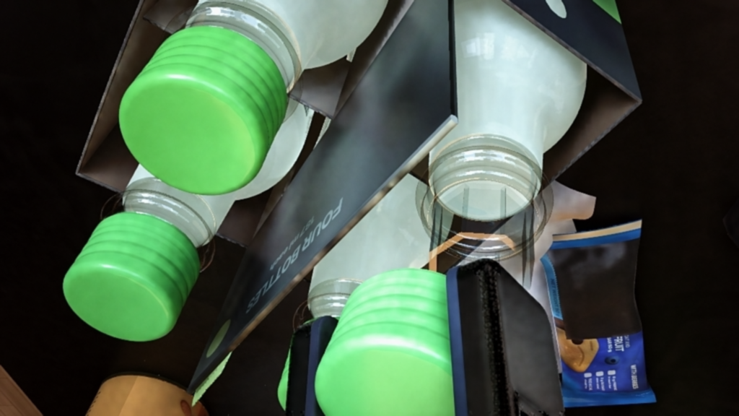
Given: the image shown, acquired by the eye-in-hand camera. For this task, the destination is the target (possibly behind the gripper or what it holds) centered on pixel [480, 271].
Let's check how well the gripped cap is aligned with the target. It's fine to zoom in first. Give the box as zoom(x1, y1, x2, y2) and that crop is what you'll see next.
zoom(260, 16, 660, 416)
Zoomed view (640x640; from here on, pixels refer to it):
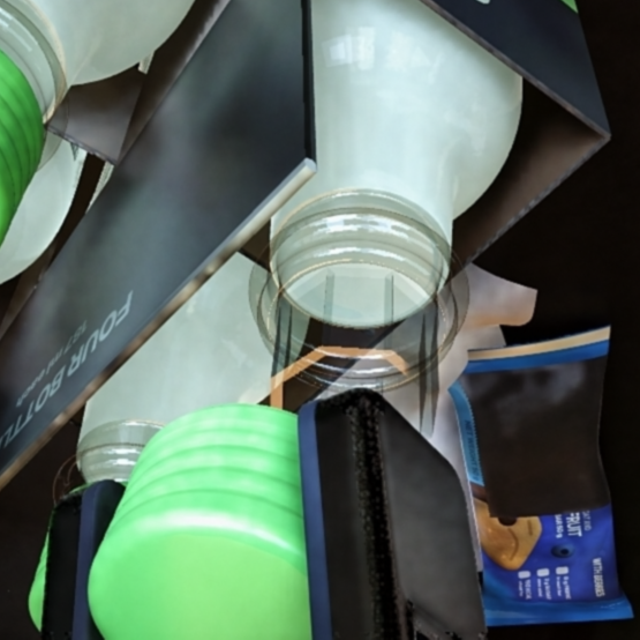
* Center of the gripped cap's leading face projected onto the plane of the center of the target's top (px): (273,371)
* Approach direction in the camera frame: [0.16, -0.65, 0.74]
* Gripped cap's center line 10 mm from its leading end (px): (236,570)

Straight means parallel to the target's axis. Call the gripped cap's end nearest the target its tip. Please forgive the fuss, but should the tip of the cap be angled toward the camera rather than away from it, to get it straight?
Yes

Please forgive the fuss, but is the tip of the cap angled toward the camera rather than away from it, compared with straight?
No
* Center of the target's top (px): (351,408)

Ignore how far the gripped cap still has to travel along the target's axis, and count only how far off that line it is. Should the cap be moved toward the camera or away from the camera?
away from the camera

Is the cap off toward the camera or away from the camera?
toward the camera
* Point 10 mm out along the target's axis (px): (348,474)
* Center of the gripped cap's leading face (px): (256,501)
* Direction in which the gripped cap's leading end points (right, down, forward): [0.25, -0.50, 0.83]

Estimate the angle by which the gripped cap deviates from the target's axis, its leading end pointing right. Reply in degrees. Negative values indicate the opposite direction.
6

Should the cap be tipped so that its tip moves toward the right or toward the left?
Its tip should move toward the left.
